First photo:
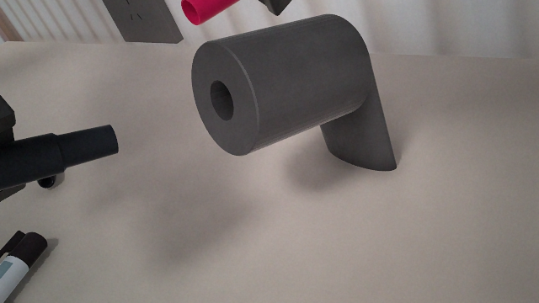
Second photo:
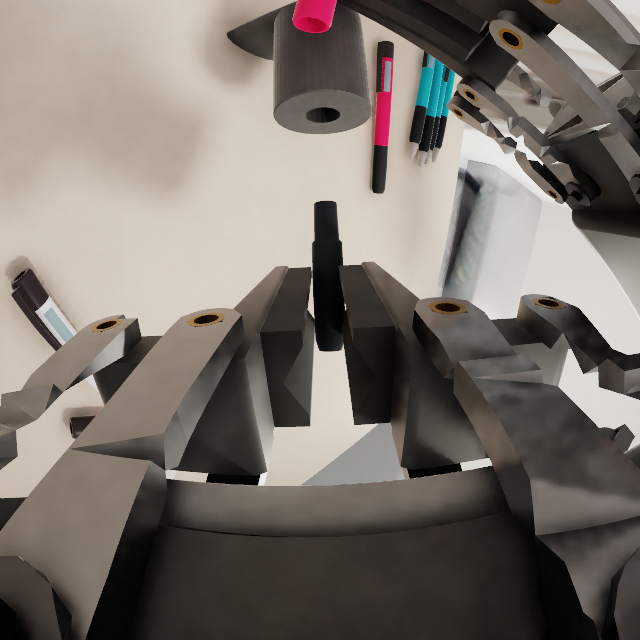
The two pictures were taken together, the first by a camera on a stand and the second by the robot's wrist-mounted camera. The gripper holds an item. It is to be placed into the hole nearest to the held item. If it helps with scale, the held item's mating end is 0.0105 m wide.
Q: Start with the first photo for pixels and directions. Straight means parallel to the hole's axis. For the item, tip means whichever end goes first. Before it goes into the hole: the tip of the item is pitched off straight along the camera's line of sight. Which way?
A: Toward the lens

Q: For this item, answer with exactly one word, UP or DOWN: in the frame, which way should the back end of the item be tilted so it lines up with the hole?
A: DOWN

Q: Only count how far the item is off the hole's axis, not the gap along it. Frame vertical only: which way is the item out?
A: Toward the bottom

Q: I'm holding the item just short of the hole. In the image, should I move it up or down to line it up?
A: up
